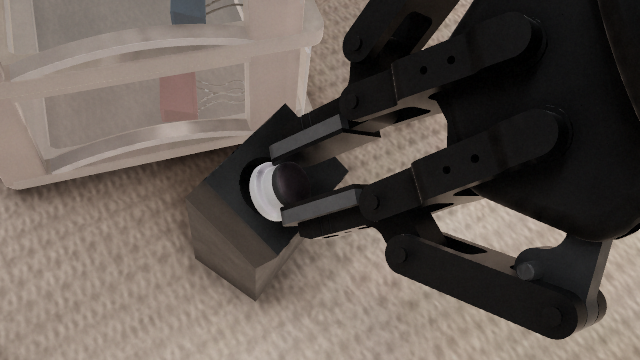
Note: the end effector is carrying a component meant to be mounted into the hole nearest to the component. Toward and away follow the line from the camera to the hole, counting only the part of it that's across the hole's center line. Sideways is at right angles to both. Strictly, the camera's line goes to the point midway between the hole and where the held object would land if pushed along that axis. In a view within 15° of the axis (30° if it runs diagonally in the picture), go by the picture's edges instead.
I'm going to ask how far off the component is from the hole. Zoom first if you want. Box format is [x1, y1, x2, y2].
[200, 140, 330, 270]
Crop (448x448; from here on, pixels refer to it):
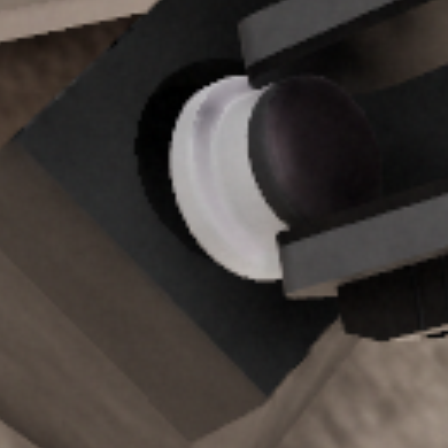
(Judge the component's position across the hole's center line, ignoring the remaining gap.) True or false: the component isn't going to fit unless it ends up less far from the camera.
False
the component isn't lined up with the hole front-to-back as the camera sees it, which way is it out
forward, toward the camera
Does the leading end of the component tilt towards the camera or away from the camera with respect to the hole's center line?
Towards
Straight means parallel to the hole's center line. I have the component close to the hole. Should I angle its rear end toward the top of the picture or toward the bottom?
Top
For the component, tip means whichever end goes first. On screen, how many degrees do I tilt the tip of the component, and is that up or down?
11°, down
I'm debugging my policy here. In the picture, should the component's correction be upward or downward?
Upward
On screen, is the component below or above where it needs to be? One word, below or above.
below
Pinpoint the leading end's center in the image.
(243, 182)
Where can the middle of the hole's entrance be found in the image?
(239, 163)
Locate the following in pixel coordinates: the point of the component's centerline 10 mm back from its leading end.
(306, 158)
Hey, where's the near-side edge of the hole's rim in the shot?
(161, 220)
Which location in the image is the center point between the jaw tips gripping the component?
(363, 145)
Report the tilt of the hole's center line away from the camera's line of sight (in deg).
33
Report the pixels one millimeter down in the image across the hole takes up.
8.7
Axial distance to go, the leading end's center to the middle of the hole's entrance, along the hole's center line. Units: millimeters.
4.3 mm
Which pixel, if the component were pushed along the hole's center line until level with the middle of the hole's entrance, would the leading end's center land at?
(227, 194)
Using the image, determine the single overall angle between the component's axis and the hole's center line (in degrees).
17
